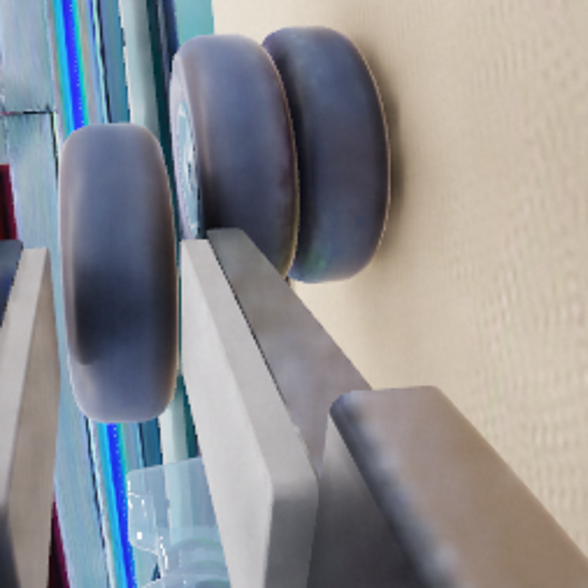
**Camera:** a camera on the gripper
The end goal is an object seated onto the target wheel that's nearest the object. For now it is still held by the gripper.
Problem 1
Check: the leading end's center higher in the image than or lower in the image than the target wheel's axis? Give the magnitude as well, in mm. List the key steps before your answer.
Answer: Leading end at (166, 270), target wheel at (183, 168)
Gap along the axis ≈ 5.5 mm
Pushed straight on, it lands at (203, 267)
Its miss has a component of 99.6 px down in the image
Scale that way ≈ 6.41 px/mm
Offset = 99.6 / 6.41 = 15.5 mm
Final answer: Lower, 15.5 mm
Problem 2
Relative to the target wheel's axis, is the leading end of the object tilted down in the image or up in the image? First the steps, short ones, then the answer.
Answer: Leading end at (166, 270)
10 mm back along its center line: (98, 274)
If it were straight, that would be at (98, 278)
The difference has a component of 3.7 px up in the image
At about 6.79 px/mm, that's 3.7 / 6.79 = 0.5 mm
Its tail end leans asin(0.5 / 10) = 3° that way, so its leading end points down in the image
Final answer: Down
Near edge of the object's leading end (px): (181, 281)
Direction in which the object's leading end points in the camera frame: [1.00, -0.06, 0.03]
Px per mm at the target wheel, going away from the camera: 0.8
